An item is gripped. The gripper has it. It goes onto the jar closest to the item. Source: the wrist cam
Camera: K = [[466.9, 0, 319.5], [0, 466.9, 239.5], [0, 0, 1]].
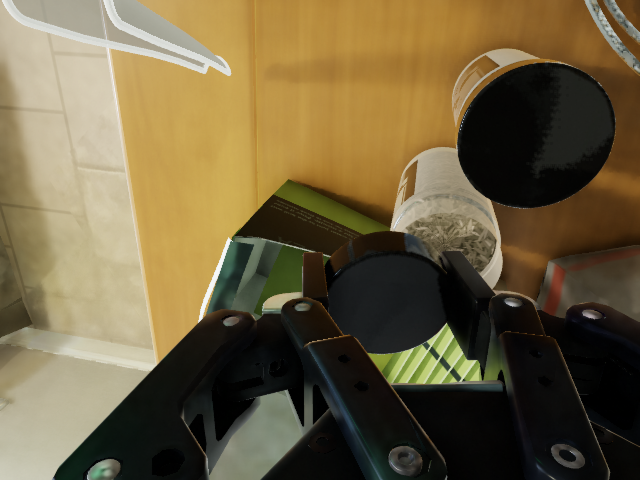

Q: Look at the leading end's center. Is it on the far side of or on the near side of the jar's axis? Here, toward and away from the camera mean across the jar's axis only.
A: far side
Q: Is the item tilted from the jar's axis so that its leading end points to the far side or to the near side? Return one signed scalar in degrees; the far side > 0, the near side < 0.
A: -8
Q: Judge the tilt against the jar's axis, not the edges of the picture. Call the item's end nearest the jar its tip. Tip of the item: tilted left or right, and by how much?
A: Left by 13°
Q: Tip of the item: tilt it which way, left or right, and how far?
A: 13° to the right
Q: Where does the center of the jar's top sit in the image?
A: (443, 246)
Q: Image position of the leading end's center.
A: (382, 284)
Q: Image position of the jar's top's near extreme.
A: (448, 194)
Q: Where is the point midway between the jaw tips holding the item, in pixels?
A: (379, 275)
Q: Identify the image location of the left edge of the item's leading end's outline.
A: (319, 287)
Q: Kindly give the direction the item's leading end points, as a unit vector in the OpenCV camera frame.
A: [-0.02, -0.54, 0.84]
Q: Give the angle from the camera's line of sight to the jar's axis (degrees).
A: 26°
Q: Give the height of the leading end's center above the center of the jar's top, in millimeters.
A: 24.0 mm
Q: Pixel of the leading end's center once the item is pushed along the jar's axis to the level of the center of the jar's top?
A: (388, 254)
